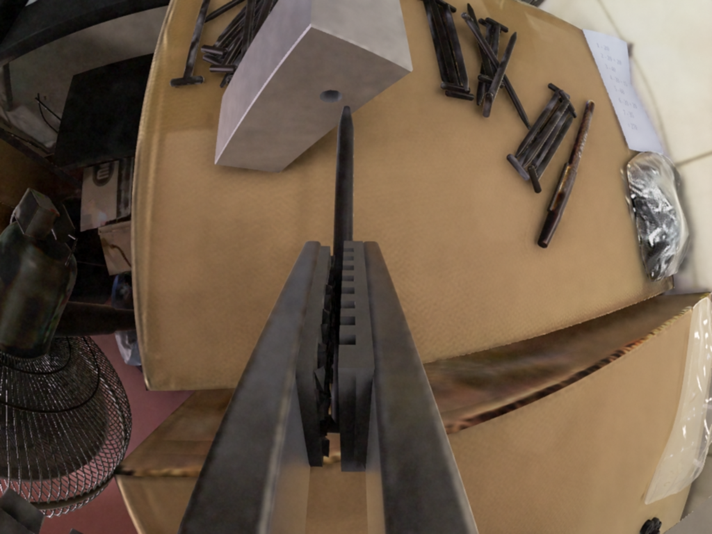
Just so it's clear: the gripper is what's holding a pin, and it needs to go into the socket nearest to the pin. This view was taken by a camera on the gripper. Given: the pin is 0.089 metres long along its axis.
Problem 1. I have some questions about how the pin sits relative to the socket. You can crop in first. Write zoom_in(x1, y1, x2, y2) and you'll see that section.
zoom_in(270, 70, 410, 210)
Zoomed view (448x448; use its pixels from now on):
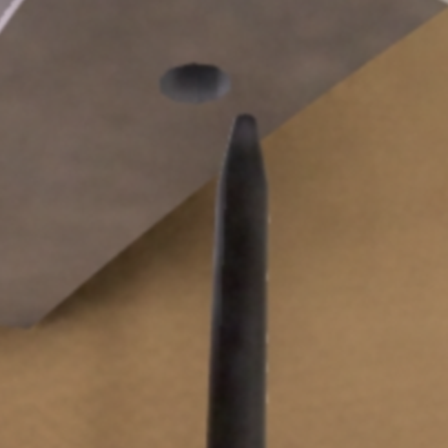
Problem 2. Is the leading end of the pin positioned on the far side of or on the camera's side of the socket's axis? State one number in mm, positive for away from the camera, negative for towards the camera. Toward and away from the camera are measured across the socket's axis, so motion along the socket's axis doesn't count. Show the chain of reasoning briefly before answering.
Leading end at x=245, y=116, socket at x=194, y=84
Gap along the axis ≈ 3.7 mm
Pushed straight in, it lands at x=243, y=85
Its miss has a component of 2.9 px away from the camera
Scale that way ≈ 5.83 px/mm
Offset = 2.9 / 5.83 = 0.5 mm
Answer: 0.5
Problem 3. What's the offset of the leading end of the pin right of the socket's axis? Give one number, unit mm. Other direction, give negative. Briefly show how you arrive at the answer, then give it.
Leading end at x=245, y=116, socket at x=194, y=84
Gap along the axis ≈ 3.7 mm
Pushed straight in, it lands at x=243, y=85
Its miss has a component of 48.9 px right
Scale that way ≈ 10.56 px/mm
Offset = 48.9 / 10.56 = 4.6 mm
Answer: 4.6
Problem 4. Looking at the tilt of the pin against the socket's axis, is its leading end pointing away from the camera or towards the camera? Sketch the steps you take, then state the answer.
If it were straight, the pin would be seen about 57° from end-on
It's seen about 50° from end-on
Its back end leans 57 - 50 = 7° towards the camera, so its leading end points away from the camera
Answer: away
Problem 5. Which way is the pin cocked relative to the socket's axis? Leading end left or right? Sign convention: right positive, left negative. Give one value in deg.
3
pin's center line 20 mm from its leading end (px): x=240, y=295
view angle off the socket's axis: 55°
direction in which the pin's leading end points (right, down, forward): [0.01, -0.98, 0.20]
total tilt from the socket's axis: 8°
